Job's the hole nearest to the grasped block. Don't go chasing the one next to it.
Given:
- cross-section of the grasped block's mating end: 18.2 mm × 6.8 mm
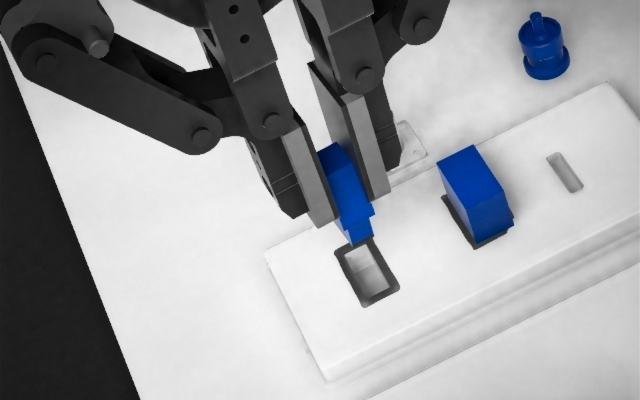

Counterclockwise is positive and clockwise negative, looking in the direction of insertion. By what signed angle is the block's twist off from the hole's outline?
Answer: +6°
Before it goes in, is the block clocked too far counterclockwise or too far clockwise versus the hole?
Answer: counterclockwise
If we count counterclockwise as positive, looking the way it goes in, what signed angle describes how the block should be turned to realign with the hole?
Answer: -6°
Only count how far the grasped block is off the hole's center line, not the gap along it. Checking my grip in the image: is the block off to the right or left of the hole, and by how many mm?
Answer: Right, 1 mm
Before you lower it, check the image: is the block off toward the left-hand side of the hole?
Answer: No
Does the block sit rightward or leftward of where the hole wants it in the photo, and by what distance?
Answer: Rightward, 1 mm
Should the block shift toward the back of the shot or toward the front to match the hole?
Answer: Toward the back
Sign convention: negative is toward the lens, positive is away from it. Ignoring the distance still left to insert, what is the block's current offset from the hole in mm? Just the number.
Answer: -1
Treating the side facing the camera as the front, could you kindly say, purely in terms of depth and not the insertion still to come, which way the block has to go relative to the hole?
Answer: Toward the back
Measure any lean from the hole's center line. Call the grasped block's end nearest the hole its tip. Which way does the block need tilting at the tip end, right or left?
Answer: Right
